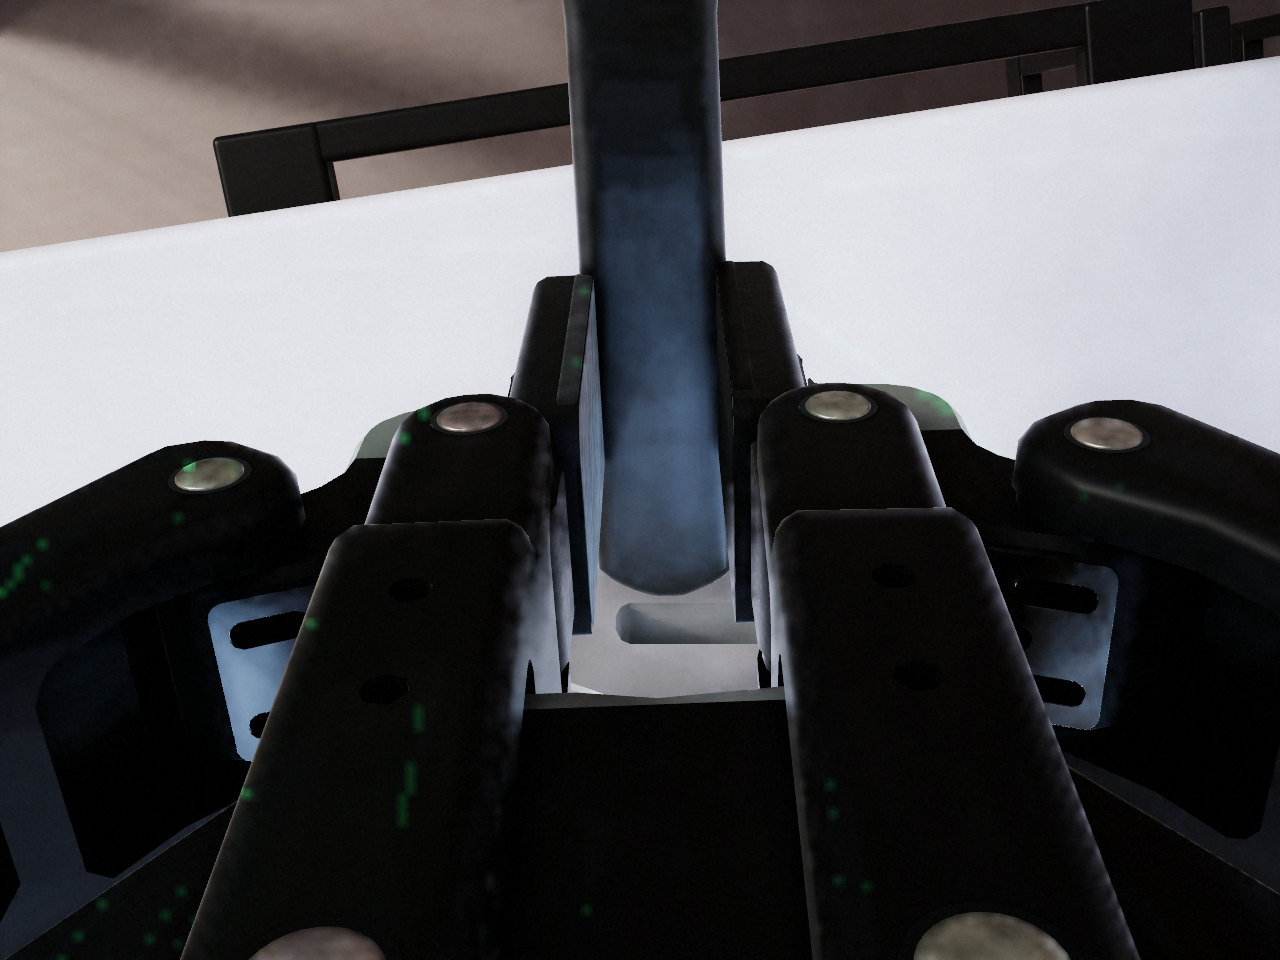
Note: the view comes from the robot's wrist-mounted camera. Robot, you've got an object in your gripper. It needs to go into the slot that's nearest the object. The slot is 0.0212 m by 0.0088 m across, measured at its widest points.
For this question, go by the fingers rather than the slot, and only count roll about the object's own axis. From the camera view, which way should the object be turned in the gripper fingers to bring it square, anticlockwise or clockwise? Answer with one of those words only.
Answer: anticlockwise

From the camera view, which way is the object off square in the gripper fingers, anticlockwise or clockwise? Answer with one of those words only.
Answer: clockwise

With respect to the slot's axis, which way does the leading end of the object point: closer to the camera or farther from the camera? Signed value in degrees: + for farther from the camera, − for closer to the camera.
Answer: 2

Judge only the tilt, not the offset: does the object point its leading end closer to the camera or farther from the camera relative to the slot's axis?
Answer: farther

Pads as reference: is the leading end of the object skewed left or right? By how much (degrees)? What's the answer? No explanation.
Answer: 0°

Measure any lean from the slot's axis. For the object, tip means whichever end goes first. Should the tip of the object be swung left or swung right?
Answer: It should be swung left.

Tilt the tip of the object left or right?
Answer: Left

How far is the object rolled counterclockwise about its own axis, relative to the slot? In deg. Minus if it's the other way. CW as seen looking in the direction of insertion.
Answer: -3

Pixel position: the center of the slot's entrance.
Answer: (704, 622)

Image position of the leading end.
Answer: (667, 592)

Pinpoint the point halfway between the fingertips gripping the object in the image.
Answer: (657, 354)

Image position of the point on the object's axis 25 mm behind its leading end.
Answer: (659, 401)

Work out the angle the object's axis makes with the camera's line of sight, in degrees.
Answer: 56

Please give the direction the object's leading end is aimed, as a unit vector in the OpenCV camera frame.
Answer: [0.05, 0.87, 0.48]

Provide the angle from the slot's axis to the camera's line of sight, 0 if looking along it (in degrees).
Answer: 56

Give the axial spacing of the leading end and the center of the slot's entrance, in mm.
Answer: 4

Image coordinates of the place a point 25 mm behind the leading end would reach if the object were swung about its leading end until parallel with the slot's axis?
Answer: (671, 398)

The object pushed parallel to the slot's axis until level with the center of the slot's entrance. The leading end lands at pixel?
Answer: (667, 620)
